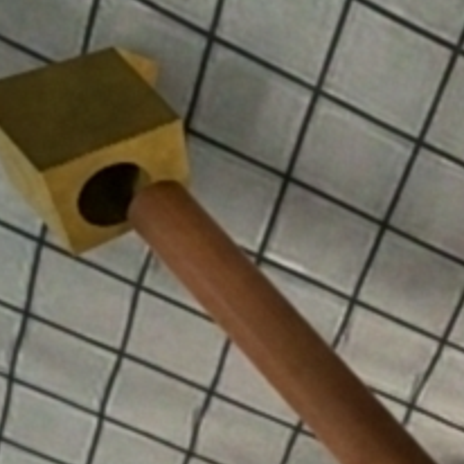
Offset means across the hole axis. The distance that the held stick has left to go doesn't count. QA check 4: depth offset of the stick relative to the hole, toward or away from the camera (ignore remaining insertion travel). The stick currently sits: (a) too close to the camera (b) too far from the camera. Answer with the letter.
b
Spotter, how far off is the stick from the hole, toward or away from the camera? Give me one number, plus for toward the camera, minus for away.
-17.7 mm
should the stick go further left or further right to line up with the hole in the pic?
further left
